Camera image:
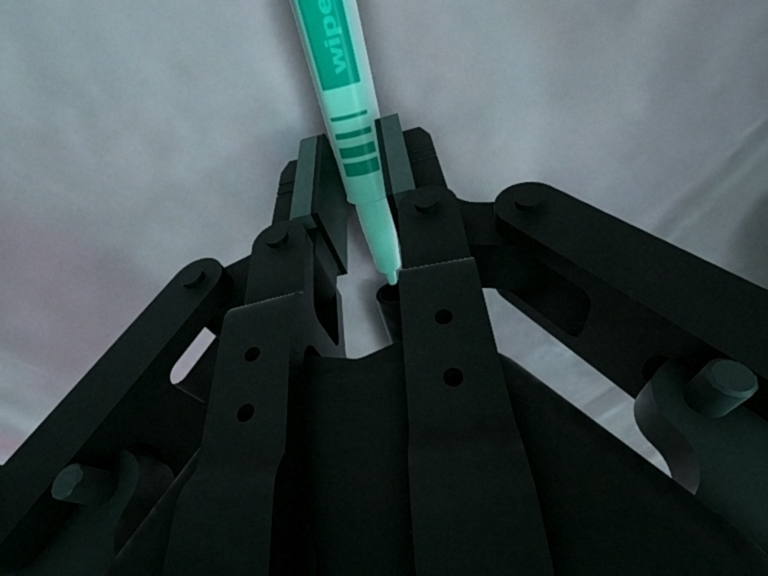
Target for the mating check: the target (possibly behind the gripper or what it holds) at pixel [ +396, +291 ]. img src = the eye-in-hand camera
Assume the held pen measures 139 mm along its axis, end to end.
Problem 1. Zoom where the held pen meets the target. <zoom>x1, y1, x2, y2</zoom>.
<zoom>330, 190, 440, 300</zoom>
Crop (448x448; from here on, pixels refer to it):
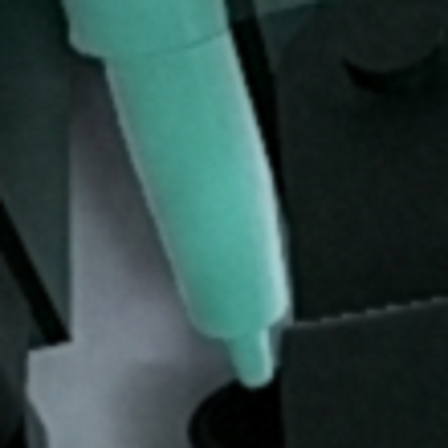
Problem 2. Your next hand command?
Shift the held pen 2 mm toward the camera. Then push it straight in.
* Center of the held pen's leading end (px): x=257, y=382
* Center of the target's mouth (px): x=268, y=413
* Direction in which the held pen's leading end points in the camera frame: [0.21, 0.81, 0.55]
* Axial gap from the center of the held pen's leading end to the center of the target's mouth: 2 mm
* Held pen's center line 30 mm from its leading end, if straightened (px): x=183, y=91
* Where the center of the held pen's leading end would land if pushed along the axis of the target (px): x=262, y=402
